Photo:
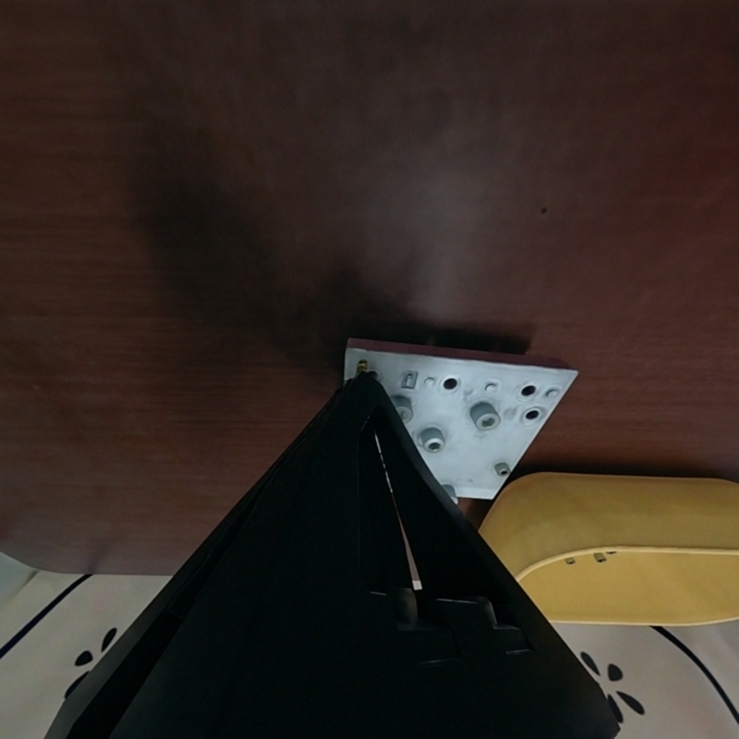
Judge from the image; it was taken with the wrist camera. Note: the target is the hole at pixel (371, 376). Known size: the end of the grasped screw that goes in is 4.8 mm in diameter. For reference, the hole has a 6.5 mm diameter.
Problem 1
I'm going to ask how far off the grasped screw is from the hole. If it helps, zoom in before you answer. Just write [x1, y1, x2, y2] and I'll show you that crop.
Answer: [300, 320, 400, 420]
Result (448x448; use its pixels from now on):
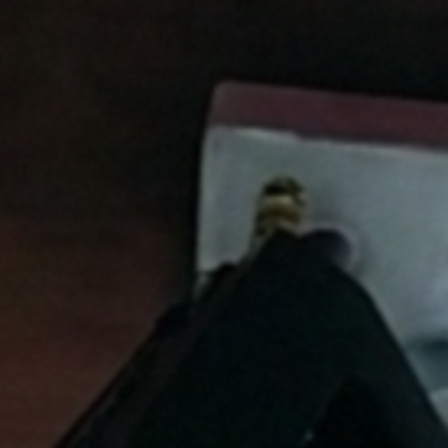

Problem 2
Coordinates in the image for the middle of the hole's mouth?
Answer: (322, 255)

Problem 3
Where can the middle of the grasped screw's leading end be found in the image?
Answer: (282, 190)

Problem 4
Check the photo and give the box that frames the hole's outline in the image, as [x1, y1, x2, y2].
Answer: [293, 230, 352, 279]

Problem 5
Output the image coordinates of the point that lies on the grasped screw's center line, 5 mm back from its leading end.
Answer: (278, 218)

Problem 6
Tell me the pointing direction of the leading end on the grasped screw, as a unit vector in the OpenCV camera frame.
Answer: [0.06, -0.59, 0.80]

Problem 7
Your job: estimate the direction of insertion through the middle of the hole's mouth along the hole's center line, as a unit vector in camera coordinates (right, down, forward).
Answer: [0.01, -0.52, 0.85]

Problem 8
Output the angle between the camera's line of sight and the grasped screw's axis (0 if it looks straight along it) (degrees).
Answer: 35°

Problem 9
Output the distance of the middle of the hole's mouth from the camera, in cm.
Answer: 11.2 cm

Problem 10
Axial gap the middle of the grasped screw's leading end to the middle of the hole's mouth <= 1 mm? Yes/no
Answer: yes

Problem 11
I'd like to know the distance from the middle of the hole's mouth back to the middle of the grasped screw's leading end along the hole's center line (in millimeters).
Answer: 0.8 mm

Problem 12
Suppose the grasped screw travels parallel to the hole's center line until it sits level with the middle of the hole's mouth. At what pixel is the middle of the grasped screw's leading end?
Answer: (282, 186)

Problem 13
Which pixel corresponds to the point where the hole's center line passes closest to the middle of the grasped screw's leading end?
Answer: (322, 259)

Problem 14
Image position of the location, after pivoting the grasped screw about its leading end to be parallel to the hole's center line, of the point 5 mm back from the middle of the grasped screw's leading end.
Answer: (280, 214)

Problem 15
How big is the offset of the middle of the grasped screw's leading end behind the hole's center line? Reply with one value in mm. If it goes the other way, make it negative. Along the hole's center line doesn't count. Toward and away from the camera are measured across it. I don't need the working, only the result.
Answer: -8.5

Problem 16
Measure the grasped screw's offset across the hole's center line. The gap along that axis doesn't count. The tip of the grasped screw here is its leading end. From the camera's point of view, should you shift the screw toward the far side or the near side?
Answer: The far side
